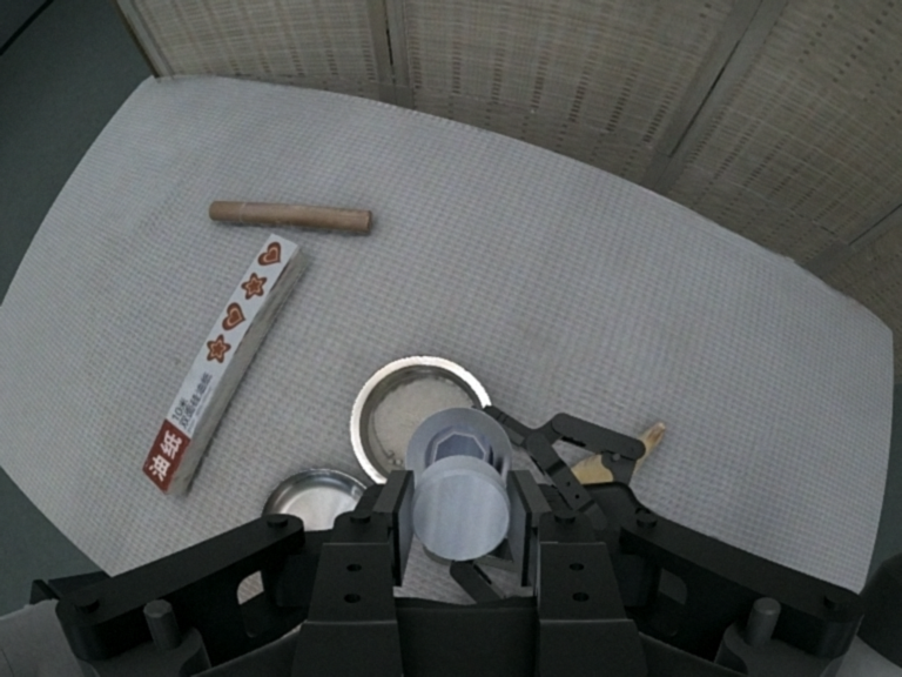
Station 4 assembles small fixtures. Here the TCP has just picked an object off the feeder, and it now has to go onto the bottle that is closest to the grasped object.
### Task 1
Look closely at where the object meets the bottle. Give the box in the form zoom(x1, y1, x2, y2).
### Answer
zoom(340, 400, 570, 630)
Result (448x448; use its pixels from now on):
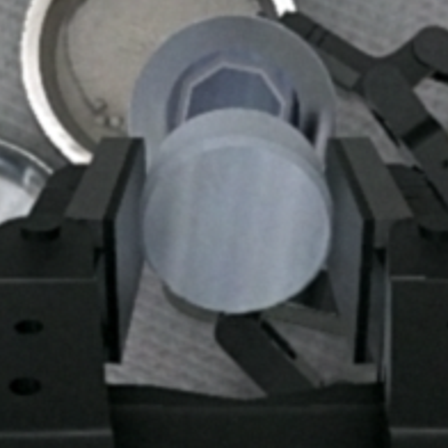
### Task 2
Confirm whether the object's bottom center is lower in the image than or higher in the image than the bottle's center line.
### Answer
lower
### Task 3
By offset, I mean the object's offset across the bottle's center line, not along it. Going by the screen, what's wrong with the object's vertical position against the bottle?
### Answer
It's low
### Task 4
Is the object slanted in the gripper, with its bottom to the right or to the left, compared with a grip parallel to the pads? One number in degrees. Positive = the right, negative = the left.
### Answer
0
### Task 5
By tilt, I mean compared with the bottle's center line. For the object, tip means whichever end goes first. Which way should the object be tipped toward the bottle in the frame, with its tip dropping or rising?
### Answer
dropping
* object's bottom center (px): [235, 193]
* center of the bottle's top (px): [233, 113]
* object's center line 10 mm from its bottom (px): [235, 215]
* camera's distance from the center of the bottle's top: 19.1 cm
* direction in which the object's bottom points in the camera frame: [0.02, -0.02, 1.00]
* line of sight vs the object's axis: 22 degrees
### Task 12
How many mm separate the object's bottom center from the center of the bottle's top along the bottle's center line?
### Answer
Hard to tell when looking along the axis: about 28 to 48 mm. A look from the side would help.
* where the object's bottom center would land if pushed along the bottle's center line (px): [233, 182]
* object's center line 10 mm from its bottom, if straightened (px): [236, 197]
